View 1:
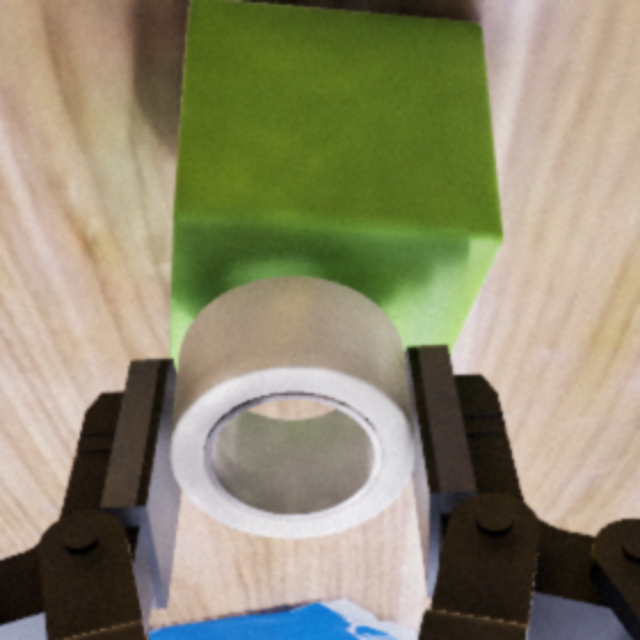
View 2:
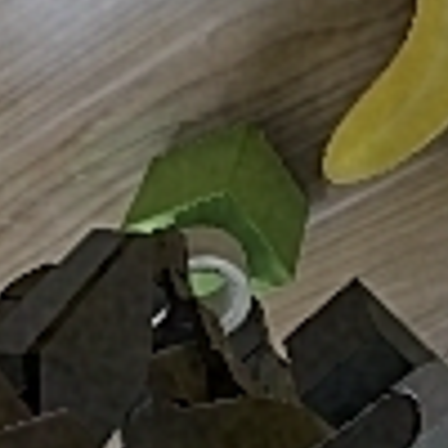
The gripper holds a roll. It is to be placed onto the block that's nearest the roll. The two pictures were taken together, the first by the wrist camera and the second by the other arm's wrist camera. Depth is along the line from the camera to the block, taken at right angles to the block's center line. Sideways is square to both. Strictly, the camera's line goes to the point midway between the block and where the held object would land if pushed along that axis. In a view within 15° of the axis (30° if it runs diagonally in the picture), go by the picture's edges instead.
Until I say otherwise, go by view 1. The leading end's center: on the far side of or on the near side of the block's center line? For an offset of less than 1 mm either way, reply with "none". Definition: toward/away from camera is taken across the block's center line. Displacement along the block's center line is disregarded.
Near side
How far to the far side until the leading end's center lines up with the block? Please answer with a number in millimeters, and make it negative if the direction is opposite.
2.6
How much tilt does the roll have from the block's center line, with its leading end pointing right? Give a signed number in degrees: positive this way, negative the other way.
-1.1
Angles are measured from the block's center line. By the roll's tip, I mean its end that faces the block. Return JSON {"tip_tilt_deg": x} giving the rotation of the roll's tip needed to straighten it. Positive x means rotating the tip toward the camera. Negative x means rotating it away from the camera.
{"tip_tilt_deg": 19.6}
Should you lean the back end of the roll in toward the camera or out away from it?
away
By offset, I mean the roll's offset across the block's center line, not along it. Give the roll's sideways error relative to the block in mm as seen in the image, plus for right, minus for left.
-5.1 mm
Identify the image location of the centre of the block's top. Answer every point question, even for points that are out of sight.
[320, 316]
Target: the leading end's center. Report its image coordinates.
[291, 365]
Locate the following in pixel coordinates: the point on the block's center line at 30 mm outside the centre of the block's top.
[321, 467]
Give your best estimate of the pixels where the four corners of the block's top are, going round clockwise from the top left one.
[172, 217], [507, 241], [435, 394], [167, 378]
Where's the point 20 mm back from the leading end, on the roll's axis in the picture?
[292, 446]
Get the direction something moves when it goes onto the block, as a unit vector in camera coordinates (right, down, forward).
[0.01, -0.87, 0.49]
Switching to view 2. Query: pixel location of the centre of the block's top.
[206, 258]
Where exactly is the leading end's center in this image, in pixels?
[197, 268]
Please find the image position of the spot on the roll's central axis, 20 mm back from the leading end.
[199, 296]
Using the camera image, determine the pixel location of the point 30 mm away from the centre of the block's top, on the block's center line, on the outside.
[188, 311]
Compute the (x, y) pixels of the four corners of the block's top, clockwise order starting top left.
[116, 232], [227, 191], [294, 284], [187, 319]
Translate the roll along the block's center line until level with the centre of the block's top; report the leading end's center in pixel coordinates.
[203, 248]
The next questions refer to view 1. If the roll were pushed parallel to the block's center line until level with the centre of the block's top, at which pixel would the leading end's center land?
[292, 308]
